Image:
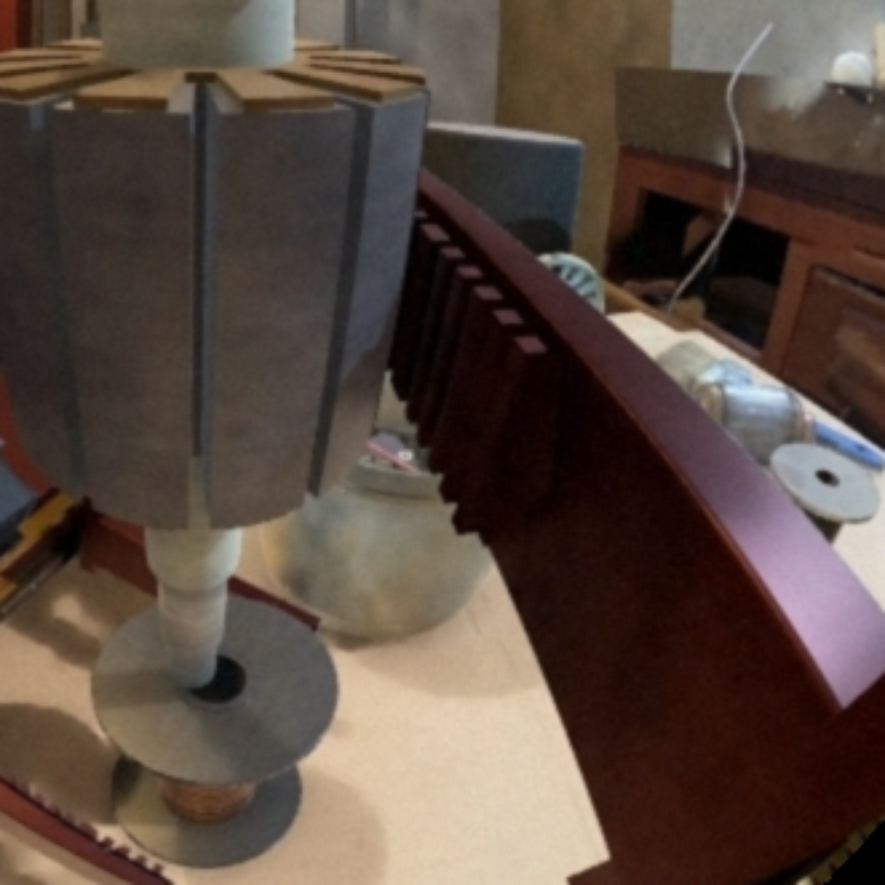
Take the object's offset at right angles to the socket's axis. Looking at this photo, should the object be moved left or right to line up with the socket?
It should be moved right.
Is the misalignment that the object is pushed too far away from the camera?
No
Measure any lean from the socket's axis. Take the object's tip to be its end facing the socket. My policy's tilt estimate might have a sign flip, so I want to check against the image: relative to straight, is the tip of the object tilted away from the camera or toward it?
The tip is tilted away from the camera.
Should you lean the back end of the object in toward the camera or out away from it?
away
